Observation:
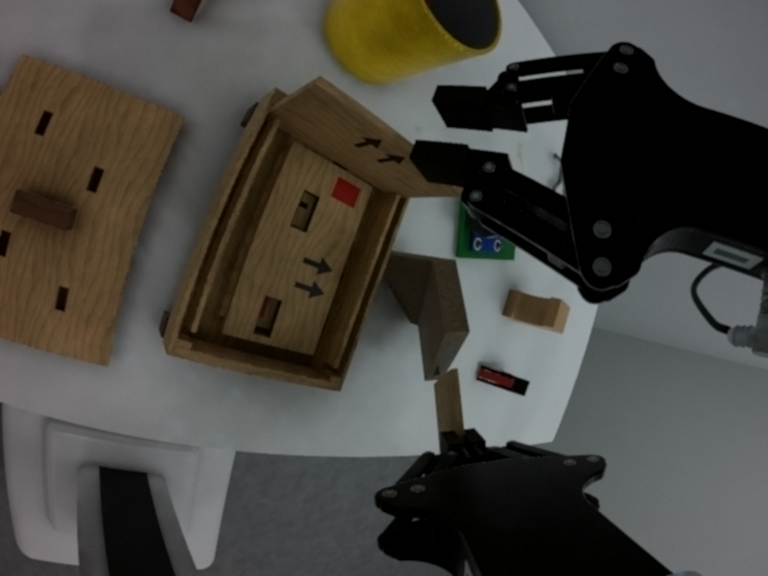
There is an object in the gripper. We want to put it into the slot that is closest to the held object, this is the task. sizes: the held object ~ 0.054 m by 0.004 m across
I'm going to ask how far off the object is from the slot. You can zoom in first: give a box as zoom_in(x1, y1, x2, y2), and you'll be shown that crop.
zoom_in(380, 310, 520, 450)
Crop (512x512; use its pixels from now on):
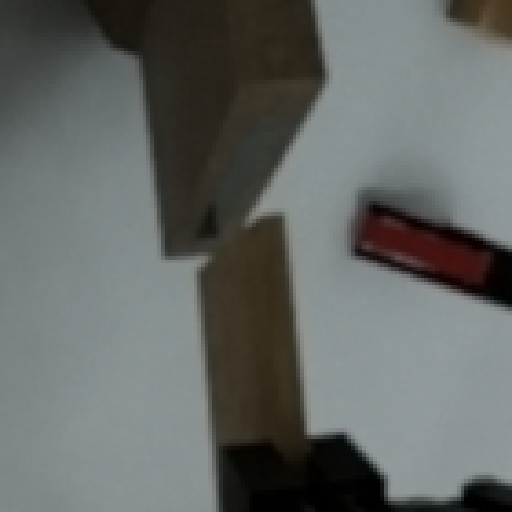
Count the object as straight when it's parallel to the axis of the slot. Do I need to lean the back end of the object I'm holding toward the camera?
Yes.
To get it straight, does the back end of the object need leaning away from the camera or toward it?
Toward the camera
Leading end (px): (235, 244)
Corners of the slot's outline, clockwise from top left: (244, 134), (275, 132), (218, 238), (193, 241)
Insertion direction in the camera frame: [-0.07, -0.87, 0.50]
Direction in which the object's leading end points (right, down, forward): [-0.06, -0.92, 0.39]
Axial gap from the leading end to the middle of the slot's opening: 8.9 mm
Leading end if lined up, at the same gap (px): (237, 244)
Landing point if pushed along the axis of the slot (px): (228, 192)
